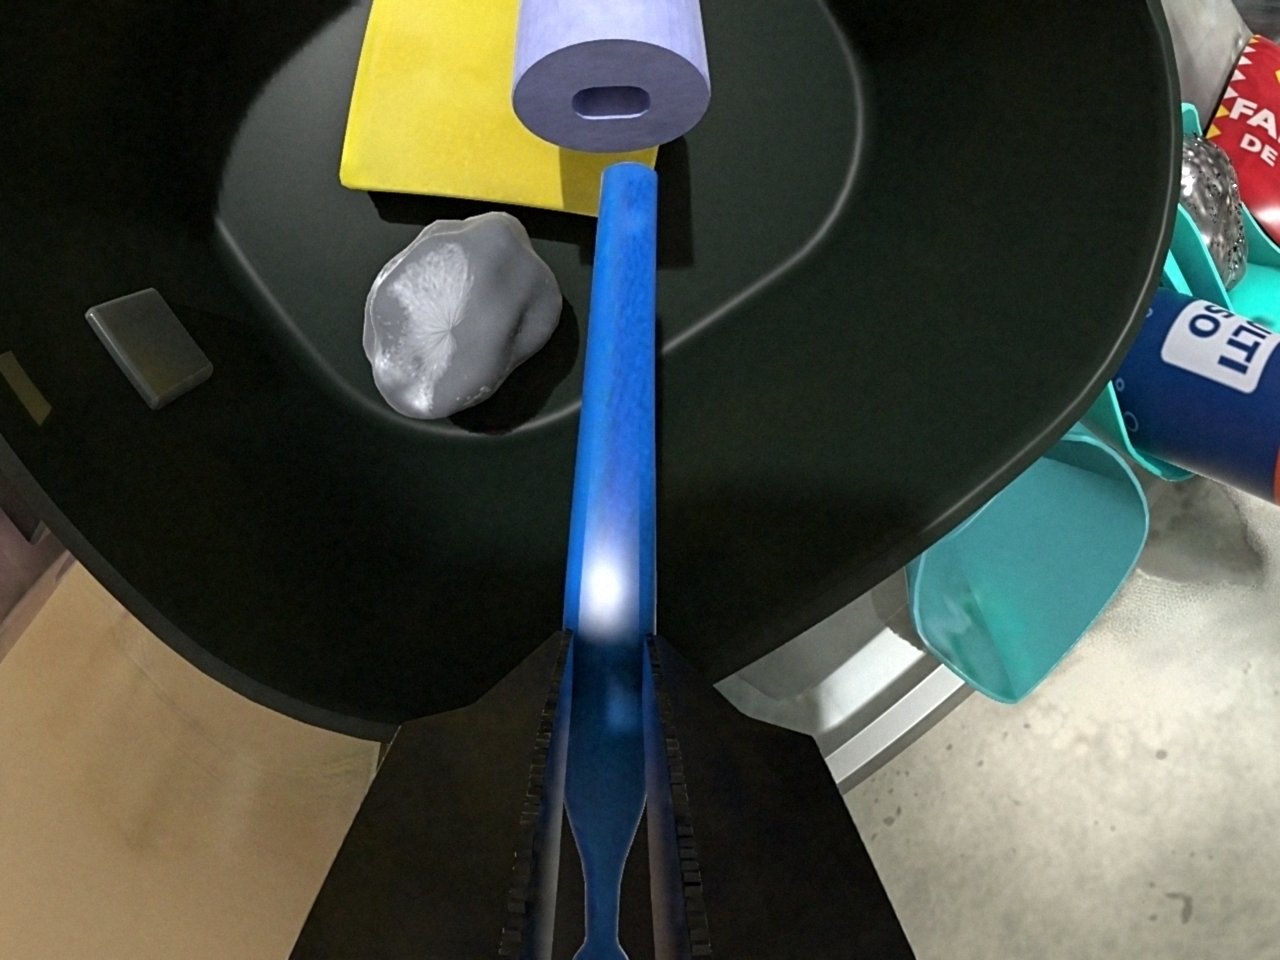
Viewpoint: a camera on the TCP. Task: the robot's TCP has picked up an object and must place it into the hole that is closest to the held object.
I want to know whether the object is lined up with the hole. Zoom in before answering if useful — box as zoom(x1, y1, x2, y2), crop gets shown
zoom(450, 10, 820, 380)
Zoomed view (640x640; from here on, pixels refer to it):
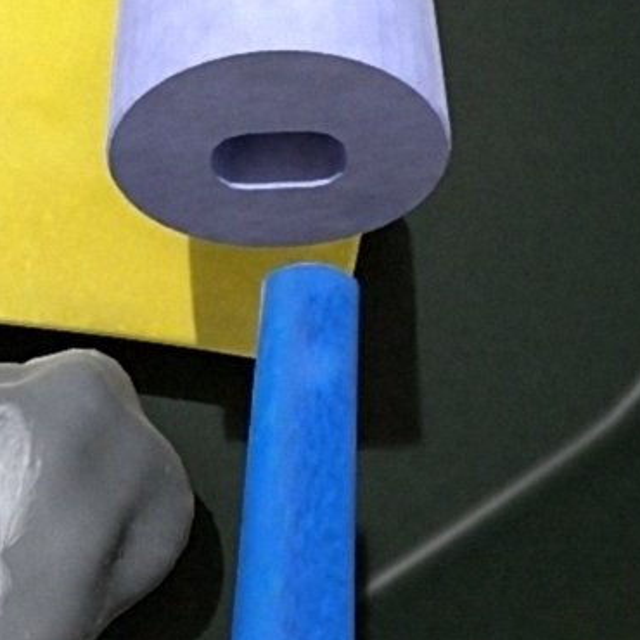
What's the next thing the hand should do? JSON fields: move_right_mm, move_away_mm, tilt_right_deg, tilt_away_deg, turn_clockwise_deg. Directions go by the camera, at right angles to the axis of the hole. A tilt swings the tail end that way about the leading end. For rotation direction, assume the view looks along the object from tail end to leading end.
{"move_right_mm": -2.8, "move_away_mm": -0.5, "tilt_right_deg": 4, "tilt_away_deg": 4, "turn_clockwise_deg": 0}
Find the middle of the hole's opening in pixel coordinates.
(278, 160)
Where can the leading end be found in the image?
(311, 273)
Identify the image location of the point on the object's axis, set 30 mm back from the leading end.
(297, 566)
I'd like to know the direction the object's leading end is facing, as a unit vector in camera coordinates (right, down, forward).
[0.03, -0.99, 0.10]
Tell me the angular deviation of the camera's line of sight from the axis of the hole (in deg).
52°
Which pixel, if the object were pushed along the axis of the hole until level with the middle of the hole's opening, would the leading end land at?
(306, 162)
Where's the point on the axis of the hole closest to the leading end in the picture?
(281, 272)
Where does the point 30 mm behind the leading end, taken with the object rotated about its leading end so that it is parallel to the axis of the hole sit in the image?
(322, 572)
